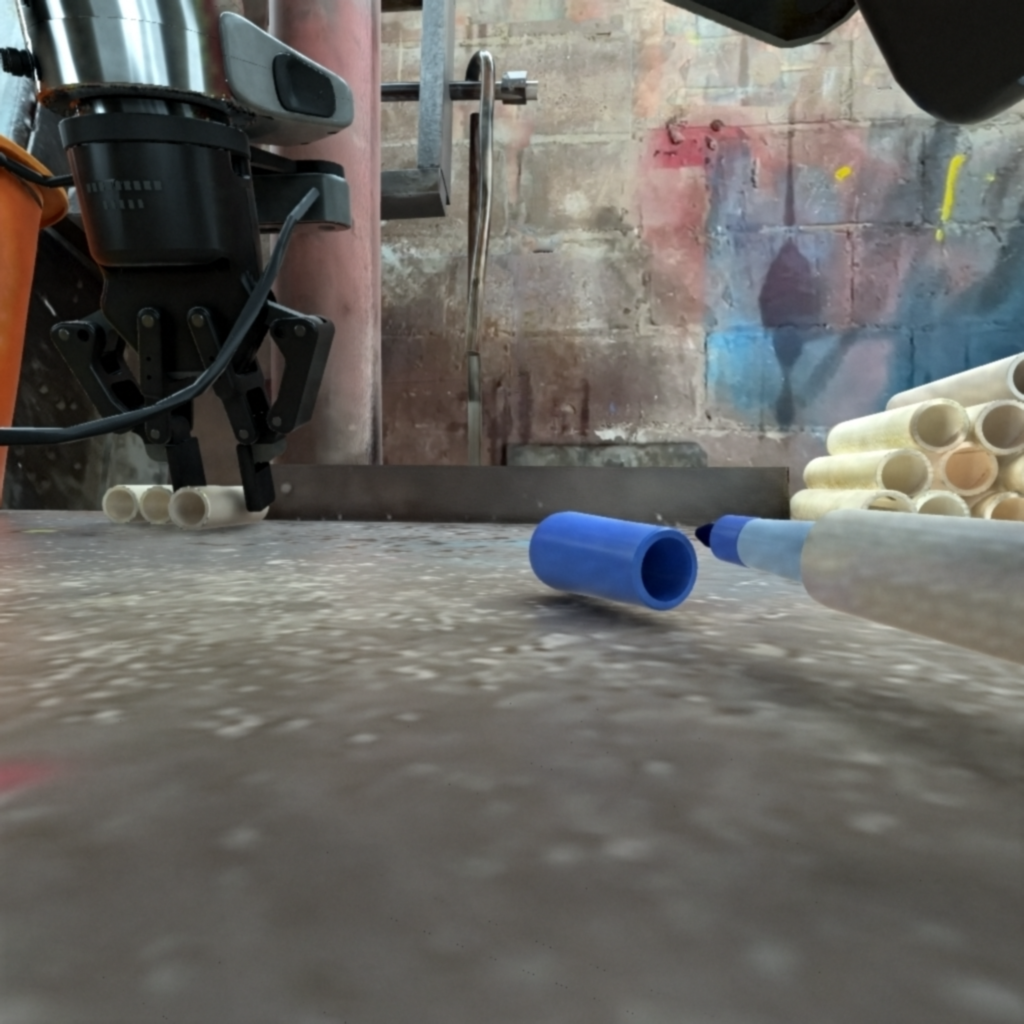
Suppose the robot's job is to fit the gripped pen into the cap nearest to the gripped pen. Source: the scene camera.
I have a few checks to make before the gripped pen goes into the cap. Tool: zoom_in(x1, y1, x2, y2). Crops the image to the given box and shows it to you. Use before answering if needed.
zoom_in(610, 420, 840, 650)
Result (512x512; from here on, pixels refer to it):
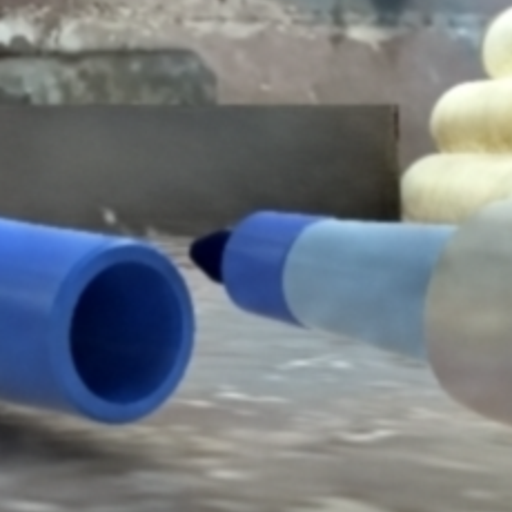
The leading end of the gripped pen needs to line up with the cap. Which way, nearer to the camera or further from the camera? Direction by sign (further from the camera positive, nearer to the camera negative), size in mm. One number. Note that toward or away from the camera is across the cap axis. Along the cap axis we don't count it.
-3
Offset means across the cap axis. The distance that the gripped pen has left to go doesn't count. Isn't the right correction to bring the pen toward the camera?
Yes
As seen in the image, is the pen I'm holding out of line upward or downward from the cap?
upward
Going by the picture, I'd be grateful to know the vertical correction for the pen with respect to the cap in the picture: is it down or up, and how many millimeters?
Down, 7 mm
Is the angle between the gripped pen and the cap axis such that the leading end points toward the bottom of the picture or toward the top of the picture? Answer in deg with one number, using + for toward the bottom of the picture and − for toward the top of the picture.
-3
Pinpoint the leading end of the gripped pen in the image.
(196, 251)
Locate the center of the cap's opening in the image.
(127, 332)
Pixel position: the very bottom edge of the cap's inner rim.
(117, 404)
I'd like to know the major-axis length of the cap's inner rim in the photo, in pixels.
144 px
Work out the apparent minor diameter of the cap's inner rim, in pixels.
110 px
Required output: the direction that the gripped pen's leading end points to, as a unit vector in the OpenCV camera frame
[-0.42, -0.10, 0.90]
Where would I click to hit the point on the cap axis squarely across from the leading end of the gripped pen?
(157, 338)
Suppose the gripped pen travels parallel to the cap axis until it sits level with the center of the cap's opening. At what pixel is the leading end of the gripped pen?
(165, 248)
